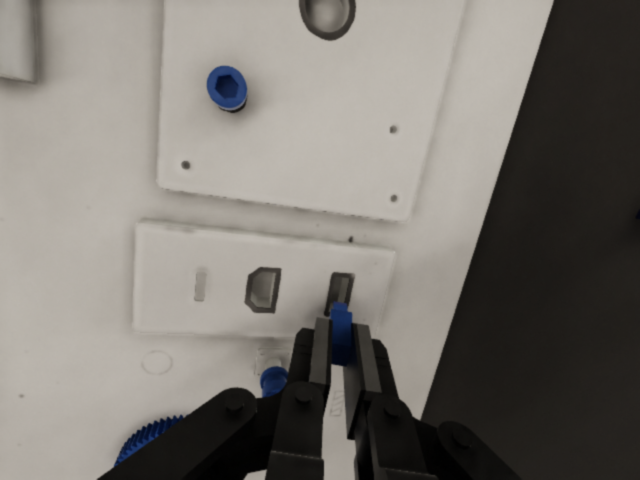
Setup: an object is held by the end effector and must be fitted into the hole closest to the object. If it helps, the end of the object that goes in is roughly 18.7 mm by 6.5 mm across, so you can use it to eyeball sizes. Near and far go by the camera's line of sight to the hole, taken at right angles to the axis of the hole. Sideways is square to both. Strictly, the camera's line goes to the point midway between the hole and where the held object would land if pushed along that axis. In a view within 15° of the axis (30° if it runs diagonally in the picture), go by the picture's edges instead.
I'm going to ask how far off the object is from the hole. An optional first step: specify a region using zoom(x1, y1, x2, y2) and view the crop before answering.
zoom(270, 220, 410, 360)
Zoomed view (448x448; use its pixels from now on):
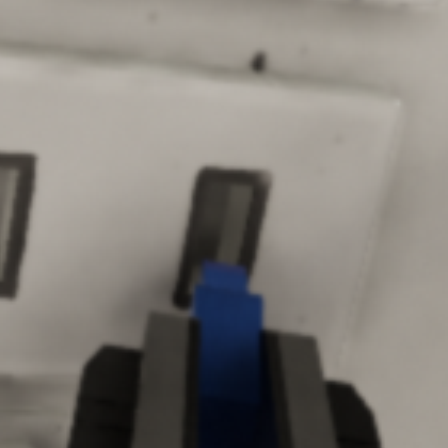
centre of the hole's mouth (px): (221, 241)
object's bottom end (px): (213, 318)
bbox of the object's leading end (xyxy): [180, 259, 246, 375]
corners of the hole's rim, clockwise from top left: (210, 181), (257, 185), (232, 299), (186, 296)
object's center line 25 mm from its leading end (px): (218, 425)
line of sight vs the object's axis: 31°
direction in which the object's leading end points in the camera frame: [0.02, -0.30, 0.96]
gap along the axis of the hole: 0.74 cm
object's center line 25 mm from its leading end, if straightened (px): (263, 422)
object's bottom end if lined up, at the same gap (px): (235, 264)
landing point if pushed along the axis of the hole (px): (201, 293)
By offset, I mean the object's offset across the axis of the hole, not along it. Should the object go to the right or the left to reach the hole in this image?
The right
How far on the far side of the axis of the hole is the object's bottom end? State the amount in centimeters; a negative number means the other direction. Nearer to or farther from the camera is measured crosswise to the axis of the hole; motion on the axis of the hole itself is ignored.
0.64
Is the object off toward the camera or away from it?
away
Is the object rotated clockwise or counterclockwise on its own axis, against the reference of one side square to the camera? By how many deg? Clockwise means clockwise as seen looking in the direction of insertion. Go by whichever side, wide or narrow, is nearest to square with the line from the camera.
clockwise, 13°
